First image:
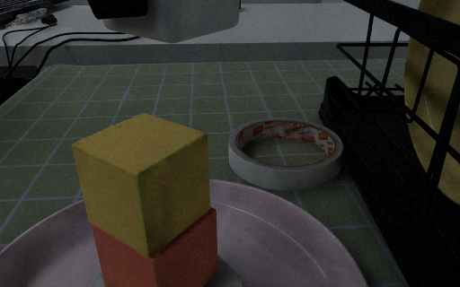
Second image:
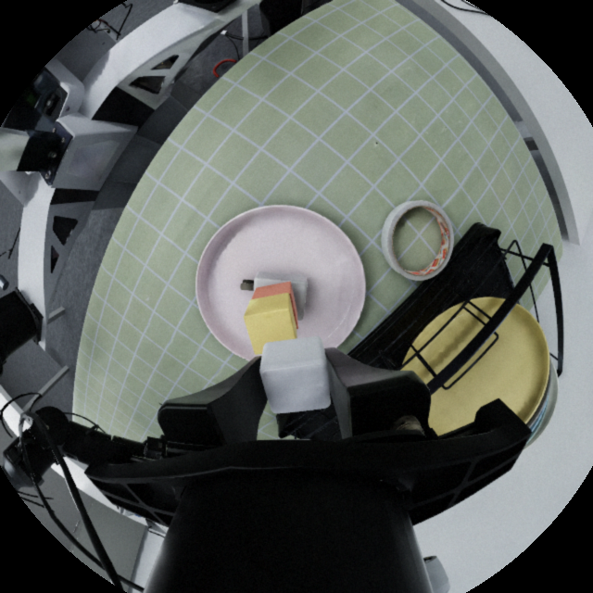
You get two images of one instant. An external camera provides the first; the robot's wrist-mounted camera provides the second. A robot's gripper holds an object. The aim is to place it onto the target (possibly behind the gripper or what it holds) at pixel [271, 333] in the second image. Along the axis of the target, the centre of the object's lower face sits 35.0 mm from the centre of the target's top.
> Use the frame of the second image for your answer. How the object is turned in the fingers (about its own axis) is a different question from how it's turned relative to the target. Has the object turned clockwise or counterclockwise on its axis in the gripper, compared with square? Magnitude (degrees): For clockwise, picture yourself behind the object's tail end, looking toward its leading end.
Clockwise, 1 deg

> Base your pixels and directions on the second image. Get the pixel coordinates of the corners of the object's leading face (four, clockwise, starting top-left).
(264, 341), (320, 334), (324, 378), (274, 384)

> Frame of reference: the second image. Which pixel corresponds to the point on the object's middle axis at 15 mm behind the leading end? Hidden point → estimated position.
(296, 377)

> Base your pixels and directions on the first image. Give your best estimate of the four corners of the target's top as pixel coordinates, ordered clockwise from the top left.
(69, 143), (143, 111), (209, 132), (137, 174)

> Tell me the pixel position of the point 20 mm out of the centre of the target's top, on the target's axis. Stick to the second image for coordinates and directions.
(269, 348)

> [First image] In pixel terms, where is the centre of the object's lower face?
(172, 29)

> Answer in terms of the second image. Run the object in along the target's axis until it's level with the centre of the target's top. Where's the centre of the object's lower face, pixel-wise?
(294, 333)

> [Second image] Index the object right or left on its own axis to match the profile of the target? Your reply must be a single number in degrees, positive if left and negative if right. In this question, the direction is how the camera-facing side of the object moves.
3

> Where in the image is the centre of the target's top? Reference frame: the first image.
(141, 137)

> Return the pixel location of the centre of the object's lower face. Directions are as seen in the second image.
(296, 361)

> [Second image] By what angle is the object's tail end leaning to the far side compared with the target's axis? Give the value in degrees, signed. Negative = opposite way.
1

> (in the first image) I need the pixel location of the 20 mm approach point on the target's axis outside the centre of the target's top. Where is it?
(133, 83)

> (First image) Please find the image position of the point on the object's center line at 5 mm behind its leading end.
(171, 13)

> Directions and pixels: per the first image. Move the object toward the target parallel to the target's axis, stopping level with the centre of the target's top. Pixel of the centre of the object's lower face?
(179, 123)

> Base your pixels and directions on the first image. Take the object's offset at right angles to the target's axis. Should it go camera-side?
Yes.

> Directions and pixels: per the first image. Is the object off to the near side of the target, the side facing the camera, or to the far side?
far

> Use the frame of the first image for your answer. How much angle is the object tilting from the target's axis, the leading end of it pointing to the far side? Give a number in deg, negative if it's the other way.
1
